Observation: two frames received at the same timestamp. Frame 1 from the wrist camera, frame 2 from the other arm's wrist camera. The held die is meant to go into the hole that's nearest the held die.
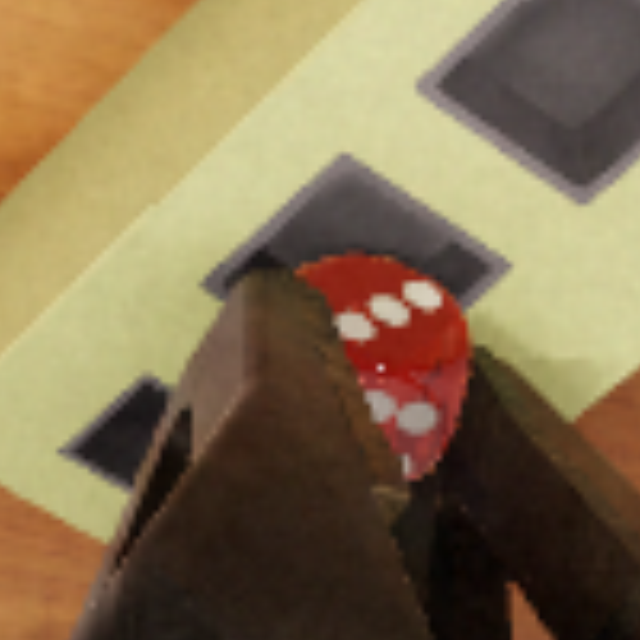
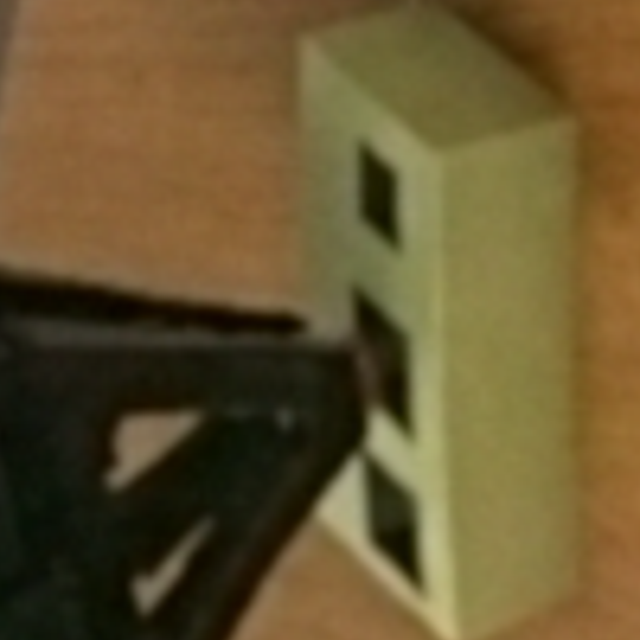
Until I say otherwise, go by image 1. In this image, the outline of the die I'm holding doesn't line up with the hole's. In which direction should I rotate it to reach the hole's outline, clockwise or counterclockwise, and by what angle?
Clockwise, 21°.
